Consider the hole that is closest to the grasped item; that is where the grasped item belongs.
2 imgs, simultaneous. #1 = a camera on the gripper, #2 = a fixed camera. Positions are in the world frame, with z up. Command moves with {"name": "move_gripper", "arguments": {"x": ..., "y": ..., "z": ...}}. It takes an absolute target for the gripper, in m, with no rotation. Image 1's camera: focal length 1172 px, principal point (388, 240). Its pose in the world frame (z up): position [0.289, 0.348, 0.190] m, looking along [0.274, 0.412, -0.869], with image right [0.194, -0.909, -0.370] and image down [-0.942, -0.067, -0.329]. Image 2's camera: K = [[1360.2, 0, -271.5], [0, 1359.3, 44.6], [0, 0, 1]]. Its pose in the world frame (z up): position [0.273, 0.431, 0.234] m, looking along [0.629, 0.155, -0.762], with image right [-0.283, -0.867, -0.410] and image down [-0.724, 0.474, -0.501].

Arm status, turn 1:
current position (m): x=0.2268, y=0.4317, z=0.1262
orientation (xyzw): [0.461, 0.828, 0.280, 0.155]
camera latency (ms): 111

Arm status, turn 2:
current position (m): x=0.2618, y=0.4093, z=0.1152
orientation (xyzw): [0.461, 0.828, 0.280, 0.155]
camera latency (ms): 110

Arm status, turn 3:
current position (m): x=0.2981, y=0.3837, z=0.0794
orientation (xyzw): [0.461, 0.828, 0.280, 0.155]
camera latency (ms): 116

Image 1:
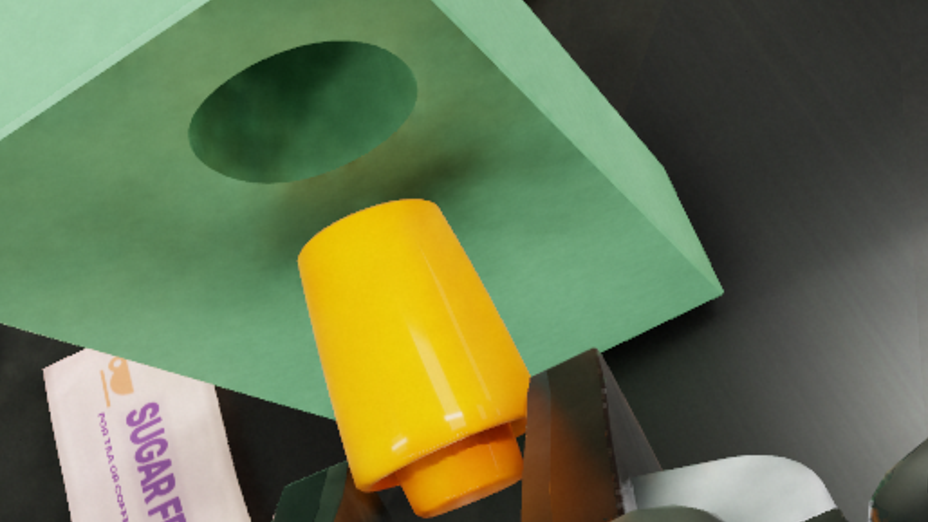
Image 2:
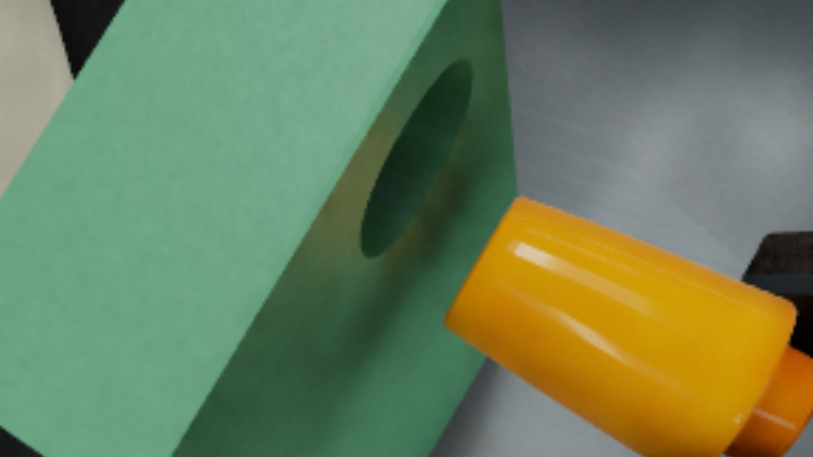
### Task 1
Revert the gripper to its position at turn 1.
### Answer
{"name": "move_gripper", "arguments": {"x": 0.2268, "y": 0.4317, "z": 0.1262}}
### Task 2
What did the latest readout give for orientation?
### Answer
[0.461, 0.828, 0.280, 0.155]
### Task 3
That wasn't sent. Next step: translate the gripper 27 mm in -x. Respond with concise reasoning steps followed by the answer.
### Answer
Now at x=0.2981, y=0.3837, z=0.0794
Move by x=-0.0270, y=0.0000, z=0.0000
x: 0.2981 - 0.0270 = 0.2711
y: 0.3837 + 0.0000 = 0.3837
z: 0.0794 + 0.0000 = 0.0794
Answer: {"name": "move_gripper", "arguments": {"x": 0.2711, "y": 0.3837, "z": 0.0794}}
